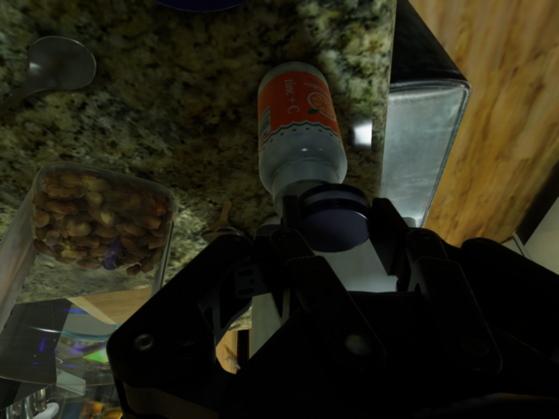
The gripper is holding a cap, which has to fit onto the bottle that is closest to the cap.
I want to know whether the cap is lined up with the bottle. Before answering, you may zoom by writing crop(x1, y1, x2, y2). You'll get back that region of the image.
crop(220, 110, 420, 310)
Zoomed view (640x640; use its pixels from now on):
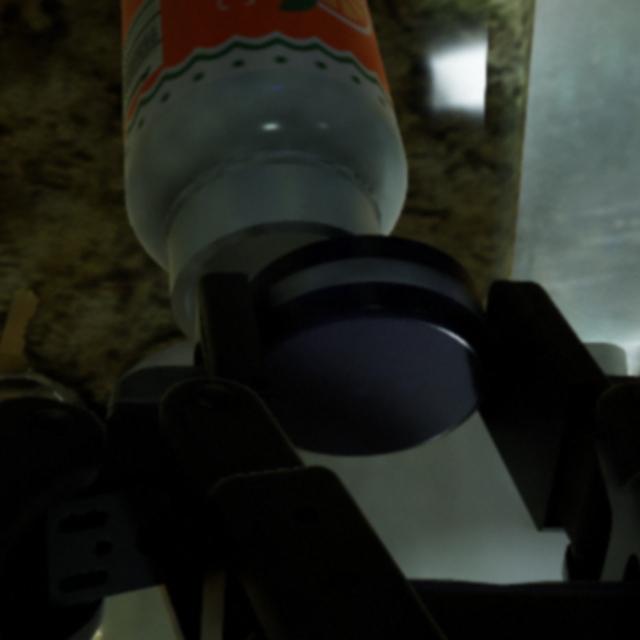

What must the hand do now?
Swing the cap's tail end 4° right, pivoting on its leading end. Shift the cap 11.6 mm left and 2.2 mm towards the camera. Then push it straight on.

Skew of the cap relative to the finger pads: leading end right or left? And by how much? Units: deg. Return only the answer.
1° right

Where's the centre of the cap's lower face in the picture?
x=355, y=318

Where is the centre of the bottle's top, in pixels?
x=280, y=297

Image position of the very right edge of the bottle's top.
x=390, y=280

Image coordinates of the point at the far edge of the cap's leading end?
x=364, y=389

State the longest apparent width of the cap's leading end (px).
250

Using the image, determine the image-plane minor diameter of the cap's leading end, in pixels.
156

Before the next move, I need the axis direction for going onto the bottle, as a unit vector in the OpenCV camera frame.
[-0.05, -0.77, 0.64]

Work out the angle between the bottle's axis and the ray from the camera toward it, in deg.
50

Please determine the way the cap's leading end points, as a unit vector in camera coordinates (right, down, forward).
[0.01, -0.77, 0.64]

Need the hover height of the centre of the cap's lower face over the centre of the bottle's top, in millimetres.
4.9

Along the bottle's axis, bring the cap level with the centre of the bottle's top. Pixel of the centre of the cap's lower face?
x=351, y=295

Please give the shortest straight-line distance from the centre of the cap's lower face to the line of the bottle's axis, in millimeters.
11.8
